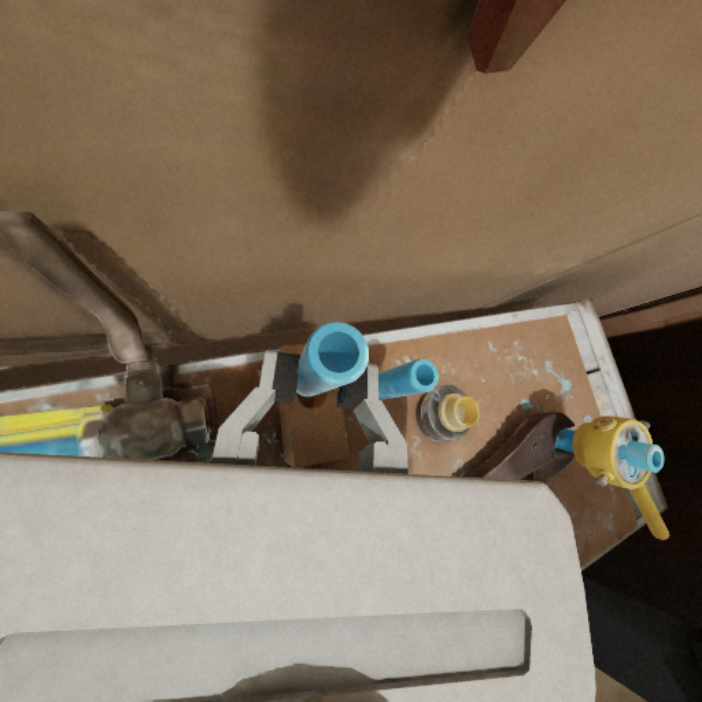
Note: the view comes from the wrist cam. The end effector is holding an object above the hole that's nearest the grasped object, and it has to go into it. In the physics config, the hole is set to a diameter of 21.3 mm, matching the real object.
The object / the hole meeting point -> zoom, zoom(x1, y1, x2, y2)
zoom(220, 300, 380, 460)
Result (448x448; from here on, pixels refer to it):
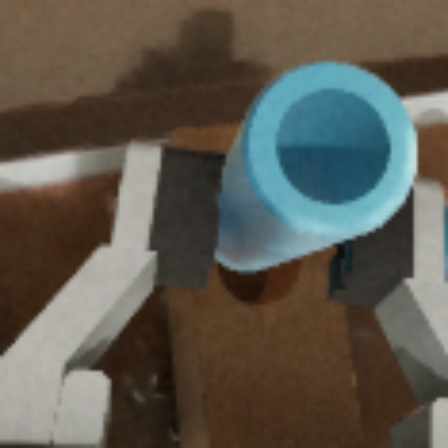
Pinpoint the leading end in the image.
(248,224)
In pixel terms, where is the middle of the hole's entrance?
(260,261)
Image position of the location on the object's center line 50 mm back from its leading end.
(277,197)
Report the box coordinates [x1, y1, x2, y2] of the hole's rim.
[217, 218, 301, 305]
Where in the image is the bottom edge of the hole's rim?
(258,305)
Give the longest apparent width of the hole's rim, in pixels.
87 px
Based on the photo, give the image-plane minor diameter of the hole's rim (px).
83 px
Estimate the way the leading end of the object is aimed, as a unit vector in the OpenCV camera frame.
[-0.23, 0.18, 0.96]
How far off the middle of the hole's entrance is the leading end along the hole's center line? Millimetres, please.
Hard to tell at this size: roughly 6 to 29 mm. A closer look would settle it.
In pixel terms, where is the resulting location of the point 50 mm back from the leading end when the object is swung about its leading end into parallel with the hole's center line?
(317,184)
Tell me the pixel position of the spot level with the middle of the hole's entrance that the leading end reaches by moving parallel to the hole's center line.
(225,236)
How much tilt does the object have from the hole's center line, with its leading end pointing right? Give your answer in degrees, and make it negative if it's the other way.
+8
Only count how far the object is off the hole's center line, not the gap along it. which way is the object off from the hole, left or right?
left
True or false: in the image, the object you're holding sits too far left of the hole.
True
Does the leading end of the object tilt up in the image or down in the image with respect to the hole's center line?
up
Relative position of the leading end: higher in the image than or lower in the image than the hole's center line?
higher
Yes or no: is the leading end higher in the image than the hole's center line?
yes
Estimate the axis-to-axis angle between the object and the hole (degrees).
8°
